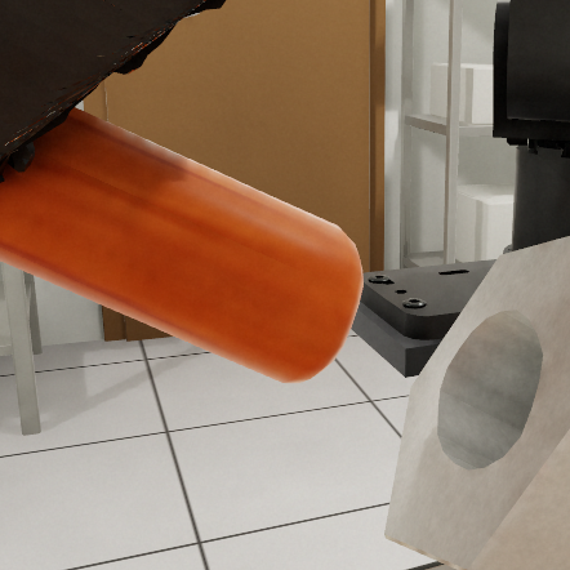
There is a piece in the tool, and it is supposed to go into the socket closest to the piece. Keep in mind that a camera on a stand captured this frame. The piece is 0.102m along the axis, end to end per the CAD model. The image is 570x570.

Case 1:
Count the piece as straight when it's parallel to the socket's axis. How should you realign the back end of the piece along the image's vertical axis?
Tilt it up

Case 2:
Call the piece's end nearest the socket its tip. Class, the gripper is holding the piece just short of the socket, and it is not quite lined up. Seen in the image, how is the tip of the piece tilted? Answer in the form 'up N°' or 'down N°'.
up 3°

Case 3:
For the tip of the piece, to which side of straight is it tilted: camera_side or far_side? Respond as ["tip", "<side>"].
["tip", "far_side"]

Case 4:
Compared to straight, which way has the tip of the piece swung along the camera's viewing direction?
Away from the camera
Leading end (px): (334,314)
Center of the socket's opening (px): (486,387)
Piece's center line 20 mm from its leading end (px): (181,246)
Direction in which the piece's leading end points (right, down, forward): [0.80, 0.41, 0.44]
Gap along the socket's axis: 23 mm
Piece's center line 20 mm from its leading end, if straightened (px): (184,237)
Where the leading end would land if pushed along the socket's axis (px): (485,392)
